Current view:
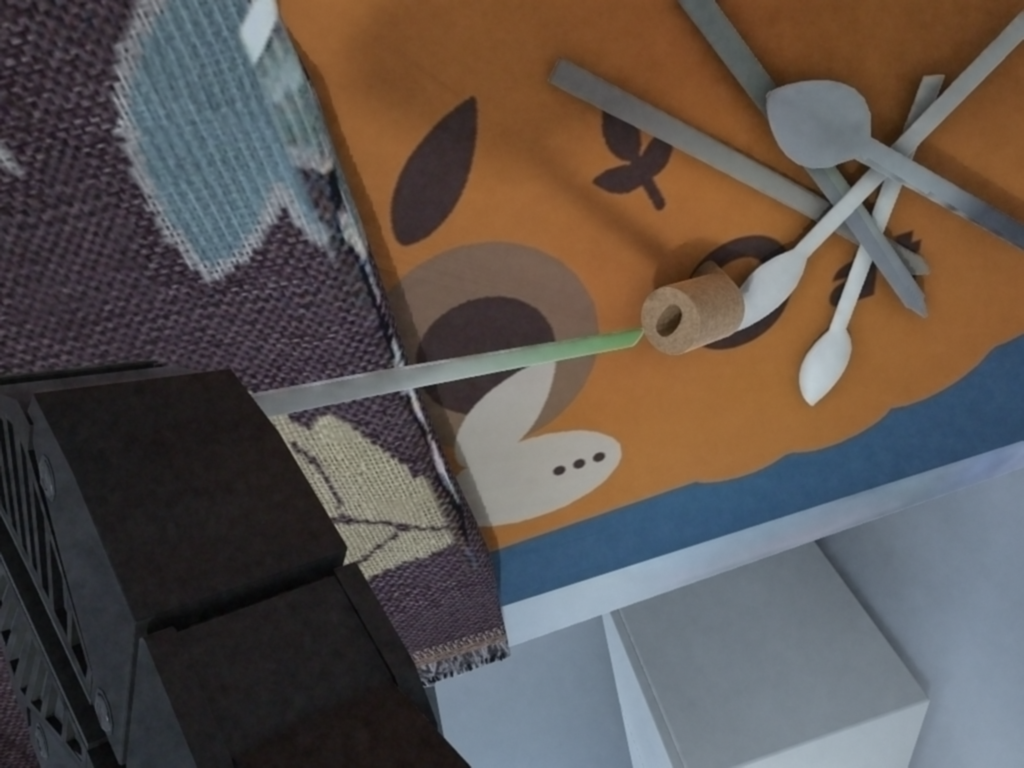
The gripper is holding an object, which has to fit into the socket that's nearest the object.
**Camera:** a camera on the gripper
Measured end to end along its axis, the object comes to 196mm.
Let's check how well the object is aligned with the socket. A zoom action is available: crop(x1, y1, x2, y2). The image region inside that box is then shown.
crop(570, 250, 730, 410)
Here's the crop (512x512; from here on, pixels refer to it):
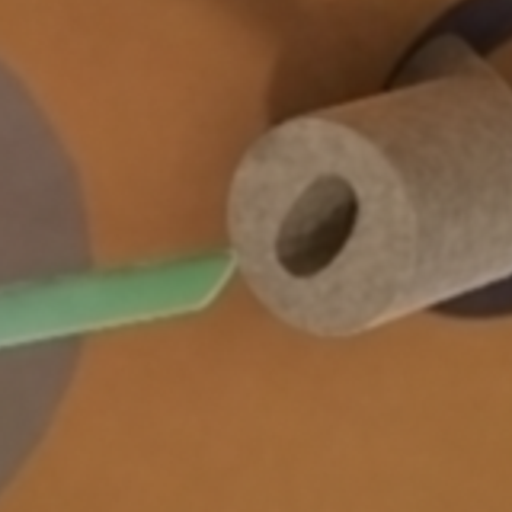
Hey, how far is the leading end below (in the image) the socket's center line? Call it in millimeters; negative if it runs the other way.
2.1
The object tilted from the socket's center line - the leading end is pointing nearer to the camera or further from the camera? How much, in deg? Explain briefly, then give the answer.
Leading end at [214, 279]
30 mm back along its center line: [51, 310]
If it were straight, that would be at [33, 338]
The difference has a component of 23.6 px nearer to the camera
At about 7.18 px/mm, that's 23.6 / 7.18 = 3.3 mm
Its back end leans asin(3.3 / 30) = 6° that way, so its leading end points further from the camera
=> 6 deg further
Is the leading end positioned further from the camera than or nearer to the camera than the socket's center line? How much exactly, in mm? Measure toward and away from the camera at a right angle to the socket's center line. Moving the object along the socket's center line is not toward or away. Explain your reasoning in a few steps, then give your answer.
Leading end at [214, 279], socket at [316, 227]
Gap along the axis ≈ 22.3 mm
Pushed straight in, it lands at [333, 241]
Its miss has a component of 11.2 px nearer to the camera
Scale that way ≈ 7.07 px/mm
Offset = 11.2 / 7.07 = 1.6 mm
=> 1.6 mm nearer
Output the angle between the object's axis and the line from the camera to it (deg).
33
